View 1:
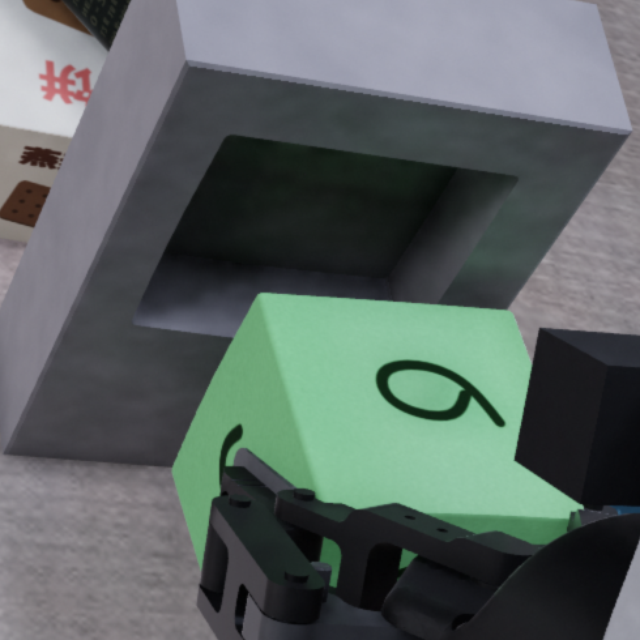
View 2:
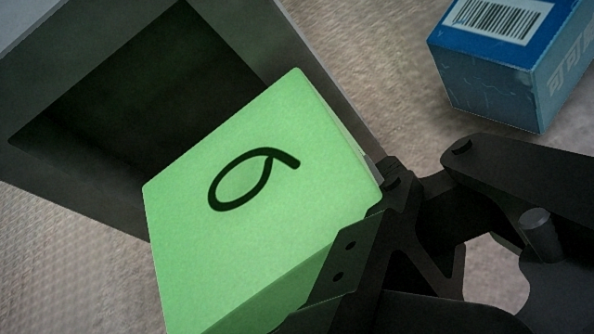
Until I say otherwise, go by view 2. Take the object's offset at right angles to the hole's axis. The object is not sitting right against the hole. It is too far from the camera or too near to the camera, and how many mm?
Too far from the camera, by 26.0 mm.
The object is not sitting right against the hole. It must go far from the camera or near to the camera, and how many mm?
Near to the camera, by 26.0 mm.
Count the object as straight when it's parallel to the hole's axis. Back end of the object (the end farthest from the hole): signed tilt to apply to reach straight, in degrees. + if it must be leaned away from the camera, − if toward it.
7°
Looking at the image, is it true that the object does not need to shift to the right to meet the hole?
Yes
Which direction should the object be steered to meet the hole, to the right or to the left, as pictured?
It should be steered to the left.
